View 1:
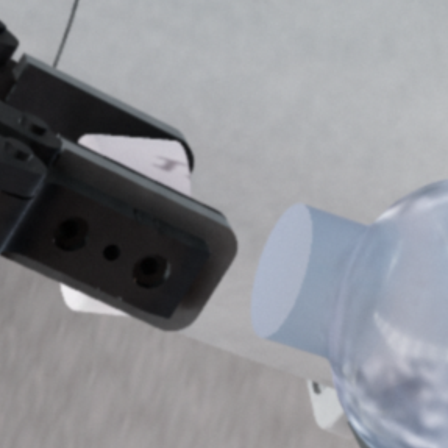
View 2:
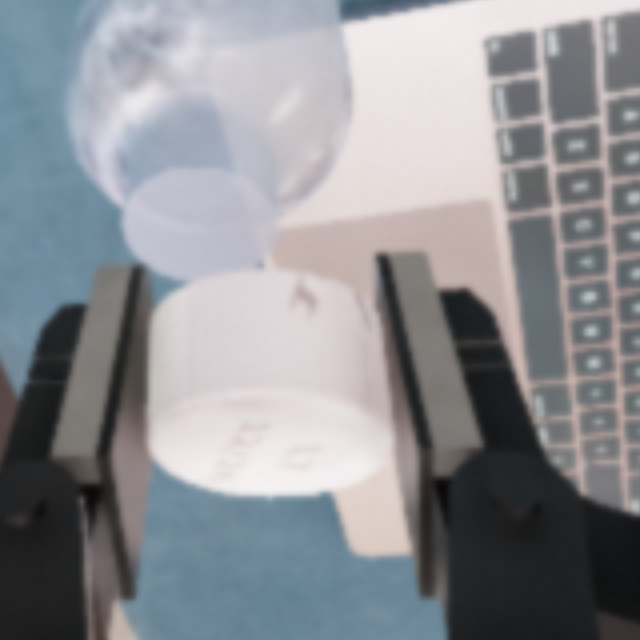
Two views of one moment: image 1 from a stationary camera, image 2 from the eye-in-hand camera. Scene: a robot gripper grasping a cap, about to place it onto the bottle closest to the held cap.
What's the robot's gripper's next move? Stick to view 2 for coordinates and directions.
Tilt the cap's rear end 13° to the near side, pivoting on its leading end. Move the cap 10.2 mm left and 5.9 mm to the far side. Then push it straight on.
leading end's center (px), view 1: (170, 230)
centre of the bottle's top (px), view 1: (281, 269)
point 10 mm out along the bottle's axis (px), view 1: (232, 255)
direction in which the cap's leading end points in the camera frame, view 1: [0.95, 0.09, 0.31]
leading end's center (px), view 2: (264, 330)
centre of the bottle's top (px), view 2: (199, 226)
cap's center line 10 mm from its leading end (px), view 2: (267, 398)
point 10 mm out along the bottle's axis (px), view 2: (196, 270)
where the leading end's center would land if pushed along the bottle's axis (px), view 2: (262, 201)
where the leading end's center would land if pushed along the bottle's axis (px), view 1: (303, 270)
